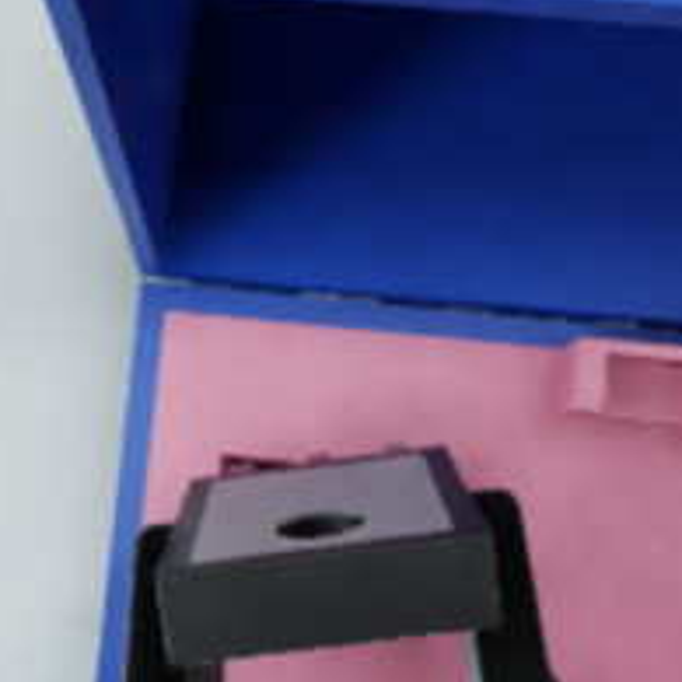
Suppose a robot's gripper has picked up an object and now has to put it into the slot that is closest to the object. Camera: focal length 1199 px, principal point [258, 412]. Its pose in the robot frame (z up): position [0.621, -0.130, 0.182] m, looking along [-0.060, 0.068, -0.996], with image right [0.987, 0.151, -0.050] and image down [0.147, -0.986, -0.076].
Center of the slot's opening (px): [310, 477]
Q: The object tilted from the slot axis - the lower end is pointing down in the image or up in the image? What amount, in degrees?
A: Up, 16°
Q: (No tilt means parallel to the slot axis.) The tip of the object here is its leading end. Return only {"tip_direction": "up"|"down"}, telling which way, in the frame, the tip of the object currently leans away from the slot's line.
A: {"tip_direction": "up"}
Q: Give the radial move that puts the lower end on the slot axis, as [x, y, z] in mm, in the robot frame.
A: [-0.8, -2.7, 0.0]
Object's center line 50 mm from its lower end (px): [327, 586]
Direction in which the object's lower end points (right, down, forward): [0.03, -0.20, 0.98]
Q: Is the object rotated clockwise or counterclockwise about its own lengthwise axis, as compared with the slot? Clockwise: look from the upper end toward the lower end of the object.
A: Counterclockwise
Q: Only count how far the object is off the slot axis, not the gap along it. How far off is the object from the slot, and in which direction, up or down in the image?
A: 2.5 mm up
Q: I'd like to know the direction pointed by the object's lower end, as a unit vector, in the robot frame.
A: [-0.05, 0.27, -0.96]
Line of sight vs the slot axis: 1°
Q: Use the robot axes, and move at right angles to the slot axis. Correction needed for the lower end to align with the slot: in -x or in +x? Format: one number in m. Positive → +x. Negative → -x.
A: -0.0008
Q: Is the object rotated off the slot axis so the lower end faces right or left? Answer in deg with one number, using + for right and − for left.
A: -1
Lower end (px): [319, 457]
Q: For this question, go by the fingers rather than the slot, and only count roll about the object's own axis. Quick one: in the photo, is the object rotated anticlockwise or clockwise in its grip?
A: It's rotated anticlockwise in its grip.
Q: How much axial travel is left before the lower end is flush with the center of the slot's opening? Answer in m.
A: Hard to tell when looking along the axis: roughly 0.0000 to 0.0090 m. A look from the side would settle it.
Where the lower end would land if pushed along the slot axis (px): [319, 458]
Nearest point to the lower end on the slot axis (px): [310, 476]
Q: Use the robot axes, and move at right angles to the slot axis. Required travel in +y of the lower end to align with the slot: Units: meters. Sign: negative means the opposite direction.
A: -0.0027
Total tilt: 16°
